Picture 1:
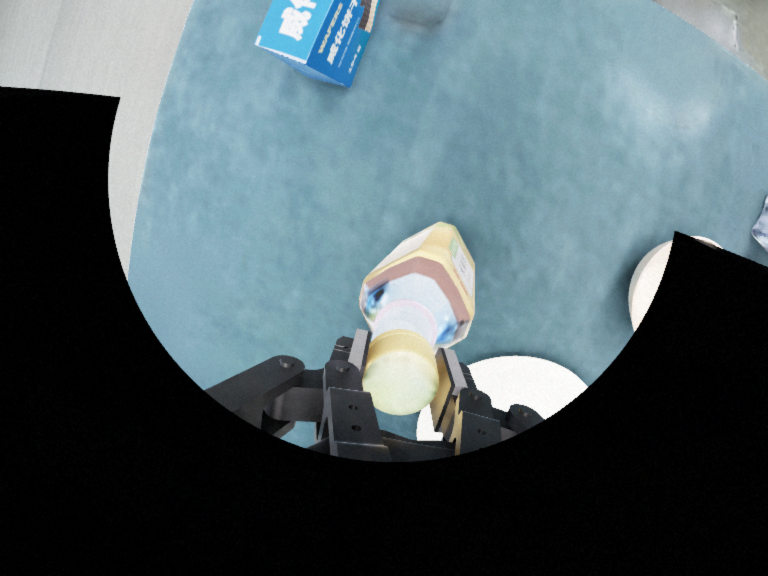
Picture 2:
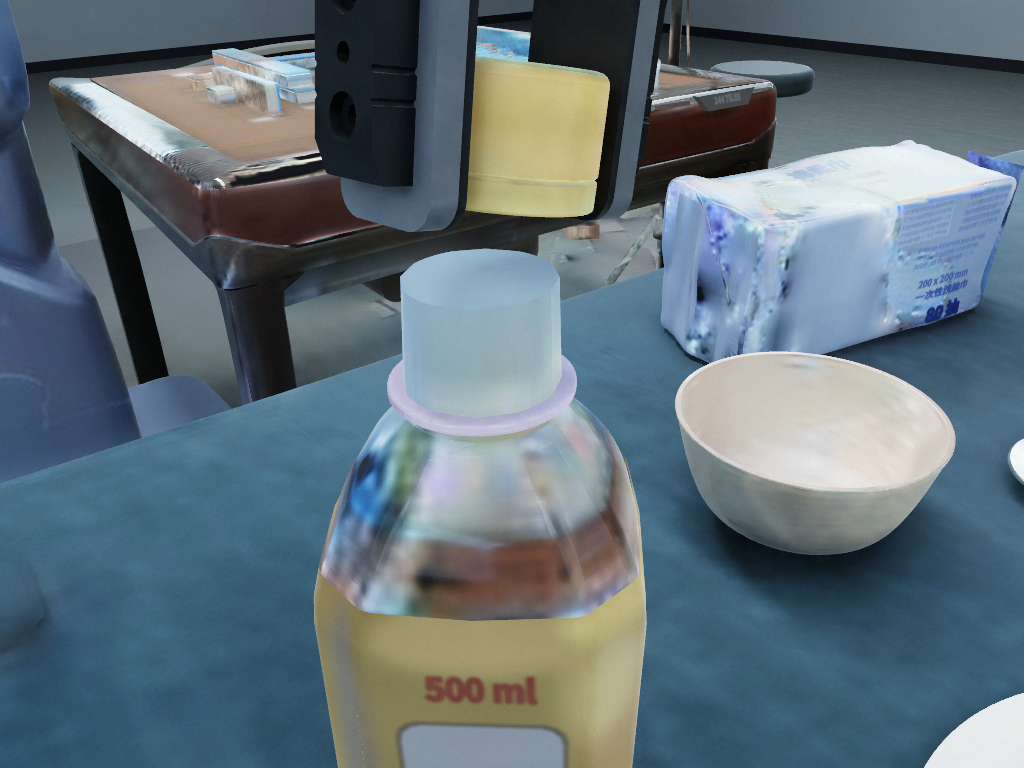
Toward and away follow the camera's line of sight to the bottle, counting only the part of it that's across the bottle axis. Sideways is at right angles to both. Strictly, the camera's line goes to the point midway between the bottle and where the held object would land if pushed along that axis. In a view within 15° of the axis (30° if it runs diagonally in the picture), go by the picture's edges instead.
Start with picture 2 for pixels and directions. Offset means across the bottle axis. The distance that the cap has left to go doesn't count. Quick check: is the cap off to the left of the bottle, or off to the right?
It's off to the right.
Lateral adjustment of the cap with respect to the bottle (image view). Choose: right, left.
Left
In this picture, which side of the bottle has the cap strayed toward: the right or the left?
It has strayed toward the right.
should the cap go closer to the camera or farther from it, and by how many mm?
closer to the camera, 1.7 mm
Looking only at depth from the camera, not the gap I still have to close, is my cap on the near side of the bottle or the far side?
It's on the far side.
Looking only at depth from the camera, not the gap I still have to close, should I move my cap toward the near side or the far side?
Toward the near side.
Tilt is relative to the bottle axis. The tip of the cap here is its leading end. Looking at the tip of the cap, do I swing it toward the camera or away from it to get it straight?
Away
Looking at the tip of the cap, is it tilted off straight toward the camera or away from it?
Toward
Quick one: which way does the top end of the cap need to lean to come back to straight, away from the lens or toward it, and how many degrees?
Toward the lens, 9.7°
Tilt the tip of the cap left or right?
Right
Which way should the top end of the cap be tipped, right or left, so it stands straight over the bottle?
It should be tipped left.
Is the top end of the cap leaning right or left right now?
Right
